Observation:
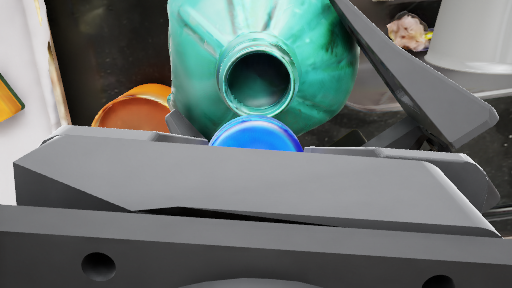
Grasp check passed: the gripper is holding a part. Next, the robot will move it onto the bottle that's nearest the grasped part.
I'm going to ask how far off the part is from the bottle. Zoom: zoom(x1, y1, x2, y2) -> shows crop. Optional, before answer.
zoom(90, 0, 370, 280)
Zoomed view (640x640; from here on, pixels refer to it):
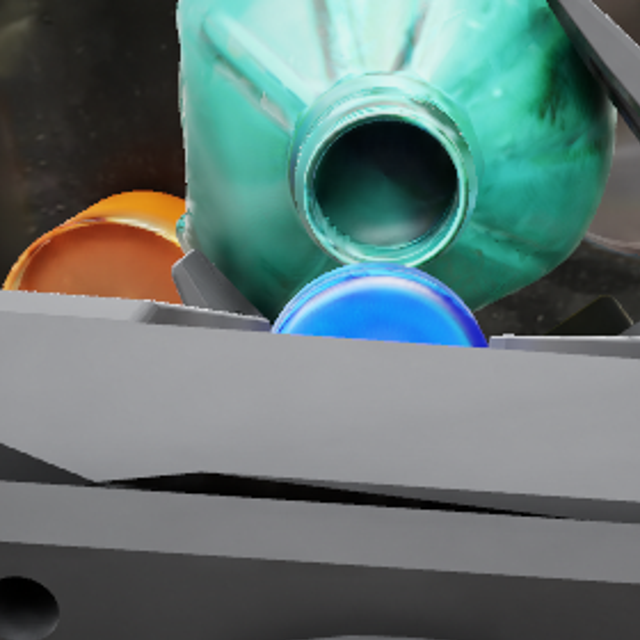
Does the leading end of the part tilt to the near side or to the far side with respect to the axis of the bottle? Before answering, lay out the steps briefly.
Leading end at (376, 374)
10 mm back along its center line: (377, 381)
If it were straight, that would be at (376, 401)
The difference has a component of 18.4 px to the near side
At about 6.28 px/mm, that's 18.4 / 6.28 = 2.9 mm
Its tail end leans asin(2.9 / 10) = 17° that way, so its leading end points to the far side
Answer: far side
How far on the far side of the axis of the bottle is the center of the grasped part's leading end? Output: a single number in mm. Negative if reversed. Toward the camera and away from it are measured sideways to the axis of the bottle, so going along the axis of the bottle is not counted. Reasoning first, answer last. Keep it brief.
Leading end at (376, 374), bottle at (386, 195)
Gap along the axis ≈ 16.5 mm
Pushed straight on, it lands at (375, 337)
Its miss has a component of 140.9 px to the far side
Scale that way ≈ 5.76 px/mm
Offset = 140.9 / 5.76 = 24.5 mm
Answer: 24.5
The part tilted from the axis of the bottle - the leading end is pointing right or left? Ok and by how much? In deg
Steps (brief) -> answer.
Leading end at (376, 374)
10 mm back along its center line: (377, 381)
If it were straight, that would be at (376, 401)
The difference has a component of 1.9 px right
At about 6.85 px/mm, that's 1.9 / 6.85 = 0.3 mm
Its tail end leans asin(0.3 / 10) = 2° that way, so its leading end points left
Answer: 2° left
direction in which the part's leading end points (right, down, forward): [-0.03, -0.05, 1.00]
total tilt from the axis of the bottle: 17°
